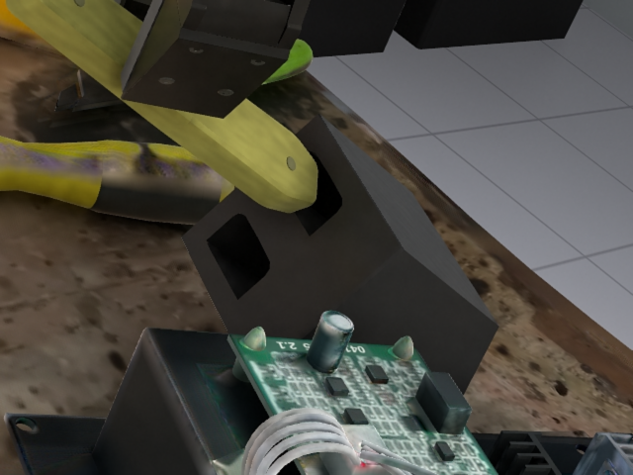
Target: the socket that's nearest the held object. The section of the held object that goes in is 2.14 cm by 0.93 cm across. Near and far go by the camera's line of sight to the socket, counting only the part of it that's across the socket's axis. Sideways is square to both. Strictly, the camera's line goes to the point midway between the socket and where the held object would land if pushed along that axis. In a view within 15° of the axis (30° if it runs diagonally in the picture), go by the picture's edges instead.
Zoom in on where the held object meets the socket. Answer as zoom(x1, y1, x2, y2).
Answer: zoom(170, 50, 410, 290)
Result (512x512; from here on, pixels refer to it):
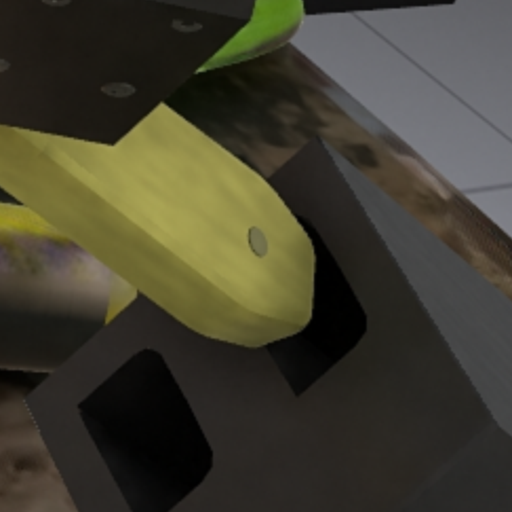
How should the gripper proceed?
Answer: Roll the held object 29 degrees counterclockwise, as seen from its back end. Then guide it straight in.
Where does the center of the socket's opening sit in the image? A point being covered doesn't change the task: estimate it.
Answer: (298, 300)
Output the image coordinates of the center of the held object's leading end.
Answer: (291, 297)
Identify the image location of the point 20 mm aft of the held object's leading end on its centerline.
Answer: (193, 223)
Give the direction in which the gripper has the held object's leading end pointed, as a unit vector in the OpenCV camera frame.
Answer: [0.60, 0.43, 0.67]
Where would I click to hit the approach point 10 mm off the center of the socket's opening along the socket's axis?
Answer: (251, 263)
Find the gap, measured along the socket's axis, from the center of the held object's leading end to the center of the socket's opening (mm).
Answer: 1.2
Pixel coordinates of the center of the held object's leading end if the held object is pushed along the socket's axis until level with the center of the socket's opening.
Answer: (297, 301)
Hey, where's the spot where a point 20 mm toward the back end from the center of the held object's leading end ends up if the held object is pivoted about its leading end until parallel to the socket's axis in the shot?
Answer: (197, 222)
